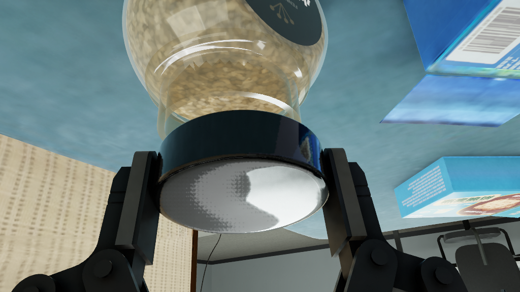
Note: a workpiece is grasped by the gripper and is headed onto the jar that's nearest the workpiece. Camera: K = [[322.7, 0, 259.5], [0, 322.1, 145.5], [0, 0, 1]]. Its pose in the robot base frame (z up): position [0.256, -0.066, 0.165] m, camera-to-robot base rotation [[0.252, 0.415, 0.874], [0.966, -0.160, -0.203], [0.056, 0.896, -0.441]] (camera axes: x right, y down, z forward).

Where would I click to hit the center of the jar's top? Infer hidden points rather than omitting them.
[230, 133]
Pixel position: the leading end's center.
[241, 162]
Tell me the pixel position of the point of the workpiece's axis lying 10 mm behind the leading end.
[242, 183]
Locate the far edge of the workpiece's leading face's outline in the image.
[241, 198]
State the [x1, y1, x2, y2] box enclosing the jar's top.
[157, 91, 301, 161]
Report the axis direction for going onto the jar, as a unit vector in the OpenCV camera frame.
[-0.06, -0.90, 0.44]
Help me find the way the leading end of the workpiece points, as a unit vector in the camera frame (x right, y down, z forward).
[-0.06, -0.81, 0.58]
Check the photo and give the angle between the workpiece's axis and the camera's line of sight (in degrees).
57
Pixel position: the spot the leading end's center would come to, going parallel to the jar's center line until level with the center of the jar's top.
[240, 132]
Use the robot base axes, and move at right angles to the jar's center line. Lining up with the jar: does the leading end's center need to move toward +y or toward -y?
-y
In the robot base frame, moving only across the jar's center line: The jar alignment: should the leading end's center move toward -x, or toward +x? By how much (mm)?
1 mm -x
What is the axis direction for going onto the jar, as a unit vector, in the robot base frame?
[0.00, 0.00, -1.00]
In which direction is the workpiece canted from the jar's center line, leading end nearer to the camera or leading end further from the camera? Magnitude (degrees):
9° further
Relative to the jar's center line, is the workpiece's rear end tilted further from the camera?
no
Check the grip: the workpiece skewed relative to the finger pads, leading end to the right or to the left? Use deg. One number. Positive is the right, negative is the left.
0
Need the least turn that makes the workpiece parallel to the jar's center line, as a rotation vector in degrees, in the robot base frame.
[2, 9, 0]
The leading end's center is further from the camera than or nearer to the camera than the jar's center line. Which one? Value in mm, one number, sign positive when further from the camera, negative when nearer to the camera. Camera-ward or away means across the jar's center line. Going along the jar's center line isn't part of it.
0
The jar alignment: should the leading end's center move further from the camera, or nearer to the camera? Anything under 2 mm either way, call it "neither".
neither
